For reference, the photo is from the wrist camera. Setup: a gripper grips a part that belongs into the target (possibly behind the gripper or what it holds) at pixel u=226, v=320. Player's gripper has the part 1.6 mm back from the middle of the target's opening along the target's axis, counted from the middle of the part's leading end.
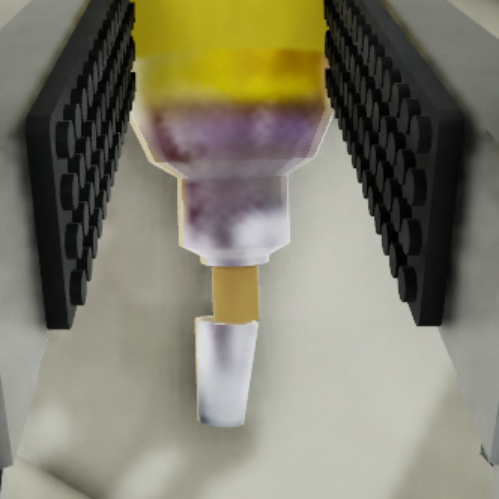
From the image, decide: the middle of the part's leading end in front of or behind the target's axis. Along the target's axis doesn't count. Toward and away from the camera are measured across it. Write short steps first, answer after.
Leading end at (236, 317), target at (226, 320)
Gap along the axis ≈ 1.6 mm
Pushed straight in, it lands at (236, 328)
Its miss has a component of 6.7 px toward the viewer
Scale that way ≈ 0.8 px/mm
Offset = 6.7 / 0.8 = 8.4 mm
Final answer: In front

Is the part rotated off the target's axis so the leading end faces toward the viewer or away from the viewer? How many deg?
Away, 4°

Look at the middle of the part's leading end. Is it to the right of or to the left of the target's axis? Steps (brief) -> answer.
Leading end at (236, 317), target at (226, 320)
Gap along the axis ≈ 1.6 mm
Pushed straight in, it lands at (236, 328)
Its miss has a component of 10.2 px to the right
Scale that way ≈ 6.16 px/mm
Offset = 10.2 / 6.16 = 1.7 mm
Final answer: Right
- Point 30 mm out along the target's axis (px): (236, 142)
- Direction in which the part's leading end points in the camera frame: [0.03, 1.00, -0.02]
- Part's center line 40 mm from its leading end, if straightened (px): (251, 67)
